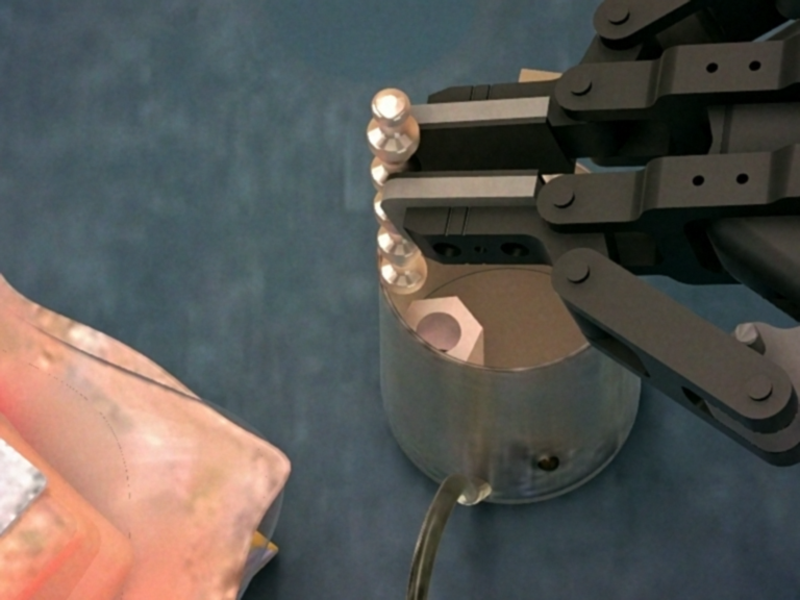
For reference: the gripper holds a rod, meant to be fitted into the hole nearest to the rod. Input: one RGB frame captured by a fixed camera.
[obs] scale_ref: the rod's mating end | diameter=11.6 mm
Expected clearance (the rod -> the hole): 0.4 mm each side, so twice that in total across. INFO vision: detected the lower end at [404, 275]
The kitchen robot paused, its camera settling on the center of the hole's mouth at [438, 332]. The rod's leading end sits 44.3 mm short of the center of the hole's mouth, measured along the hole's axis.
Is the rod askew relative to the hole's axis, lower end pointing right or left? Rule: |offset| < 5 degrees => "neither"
neither
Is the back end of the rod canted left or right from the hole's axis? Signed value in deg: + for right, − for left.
0
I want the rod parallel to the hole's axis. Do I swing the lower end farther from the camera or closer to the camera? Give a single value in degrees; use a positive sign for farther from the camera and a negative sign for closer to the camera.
0
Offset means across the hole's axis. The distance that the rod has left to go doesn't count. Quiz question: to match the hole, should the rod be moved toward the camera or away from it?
Away from it
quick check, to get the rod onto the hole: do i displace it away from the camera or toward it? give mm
away from the camera, 4.9 mm
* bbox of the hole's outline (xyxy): [415, 312, 461, 353]
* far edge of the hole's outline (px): [436, 312]
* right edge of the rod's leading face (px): [427, 273]
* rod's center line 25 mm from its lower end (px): [400, 226]
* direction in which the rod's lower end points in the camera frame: [0.04, 0.45, 0.89]
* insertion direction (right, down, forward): [0.05, 0.45, 0.89]
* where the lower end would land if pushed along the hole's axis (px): [411, 350]
